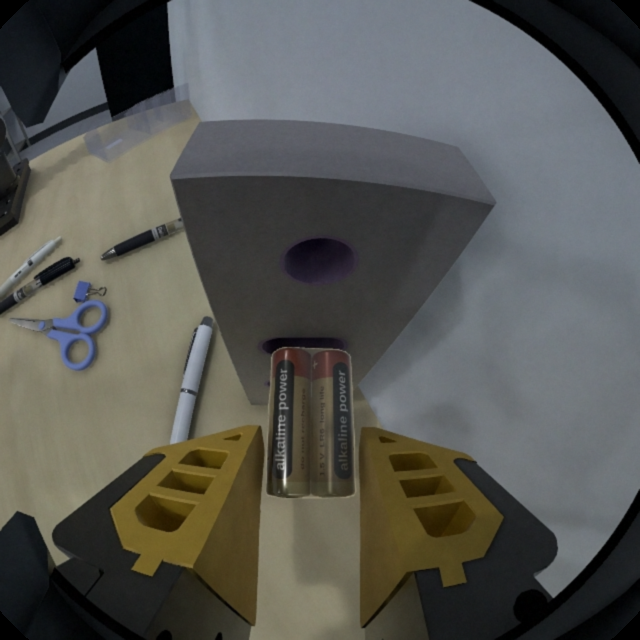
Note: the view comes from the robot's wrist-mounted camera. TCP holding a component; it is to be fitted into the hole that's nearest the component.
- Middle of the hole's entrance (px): (303, 347)
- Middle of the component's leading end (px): (312, 352)
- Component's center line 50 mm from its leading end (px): (311, 496)
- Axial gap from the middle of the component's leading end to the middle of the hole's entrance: 3.8 mm
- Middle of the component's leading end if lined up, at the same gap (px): (303, 356)
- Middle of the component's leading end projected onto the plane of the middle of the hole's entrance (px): (311, 343)
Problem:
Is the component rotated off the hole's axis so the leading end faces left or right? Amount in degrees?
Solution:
Right, 3.3°
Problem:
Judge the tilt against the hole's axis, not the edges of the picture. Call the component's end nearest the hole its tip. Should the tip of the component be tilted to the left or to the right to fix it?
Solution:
The tip should be tilted to the left.
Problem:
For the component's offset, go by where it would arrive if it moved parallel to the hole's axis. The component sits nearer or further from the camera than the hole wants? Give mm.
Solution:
Nearer, 3.5 mm.
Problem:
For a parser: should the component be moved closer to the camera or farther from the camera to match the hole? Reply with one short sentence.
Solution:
It should be moved farther from the camera.
